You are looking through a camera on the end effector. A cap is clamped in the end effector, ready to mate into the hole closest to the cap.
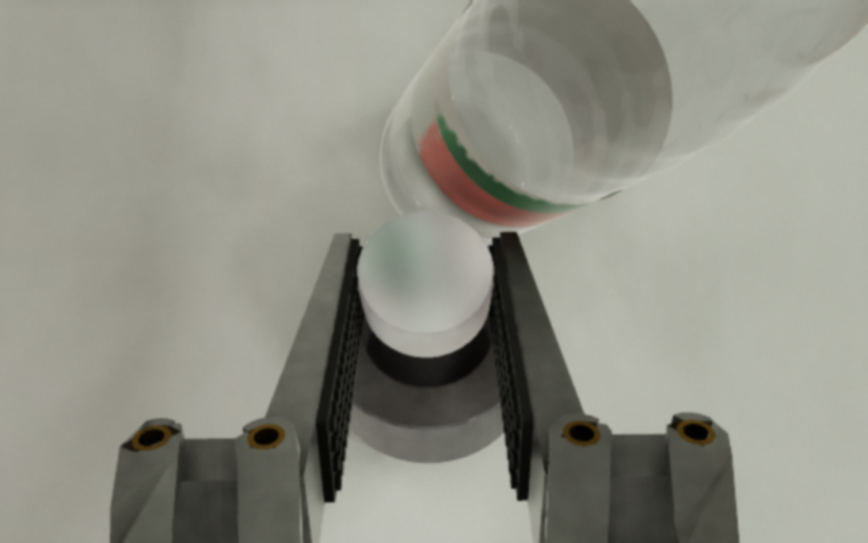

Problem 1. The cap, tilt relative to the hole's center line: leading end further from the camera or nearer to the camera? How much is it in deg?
Further, 12 degrees

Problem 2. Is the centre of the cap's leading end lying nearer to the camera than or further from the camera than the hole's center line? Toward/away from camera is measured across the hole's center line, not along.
Nearer

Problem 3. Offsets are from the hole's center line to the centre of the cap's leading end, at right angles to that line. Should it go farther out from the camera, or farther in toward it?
Farther out from the camera, 2 mm.
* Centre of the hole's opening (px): (427, 329)
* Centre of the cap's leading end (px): (426, 299)
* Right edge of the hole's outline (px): (492, 326)
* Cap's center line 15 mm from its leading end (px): (425, 275)
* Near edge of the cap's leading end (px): (428, 359)
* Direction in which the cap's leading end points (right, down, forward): [0.00, 0.42, 0.91]
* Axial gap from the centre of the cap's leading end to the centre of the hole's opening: 0.018 m
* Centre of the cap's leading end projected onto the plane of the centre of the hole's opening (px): (427, 335)
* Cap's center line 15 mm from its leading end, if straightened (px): (424, 264)
